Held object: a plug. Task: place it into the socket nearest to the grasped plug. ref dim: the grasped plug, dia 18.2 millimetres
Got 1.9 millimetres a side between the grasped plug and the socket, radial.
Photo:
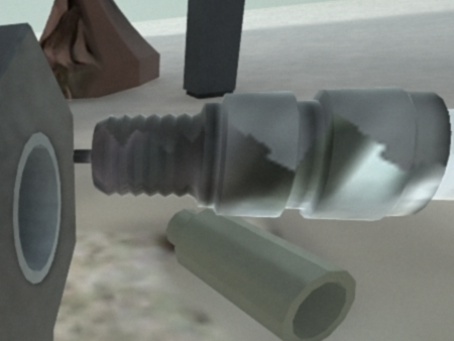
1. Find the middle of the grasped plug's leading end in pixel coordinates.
(71,156)
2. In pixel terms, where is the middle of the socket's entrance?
(40,209)
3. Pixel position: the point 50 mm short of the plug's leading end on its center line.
(427,155)
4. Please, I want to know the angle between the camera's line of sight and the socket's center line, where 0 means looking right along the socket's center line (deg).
72°
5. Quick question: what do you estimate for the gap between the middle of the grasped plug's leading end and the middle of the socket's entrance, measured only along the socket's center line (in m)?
0.0051 m
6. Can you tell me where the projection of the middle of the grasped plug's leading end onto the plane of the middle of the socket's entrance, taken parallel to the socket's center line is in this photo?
(43,156)
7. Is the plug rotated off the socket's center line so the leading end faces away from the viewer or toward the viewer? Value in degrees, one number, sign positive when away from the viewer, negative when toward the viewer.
0
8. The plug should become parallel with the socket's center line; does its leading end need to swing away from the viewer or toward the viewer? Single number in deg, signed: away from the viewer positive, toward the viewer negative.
0
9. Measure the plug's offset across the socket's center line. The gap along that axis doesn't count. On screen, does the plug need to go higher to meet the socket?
No
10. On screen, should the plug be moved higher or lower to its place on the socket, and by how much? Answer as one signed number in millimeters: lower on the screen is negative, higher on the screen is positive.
-9.1 mm
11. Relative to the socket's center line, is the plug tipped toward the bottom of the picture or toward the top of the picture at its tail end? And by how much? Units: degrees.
0°
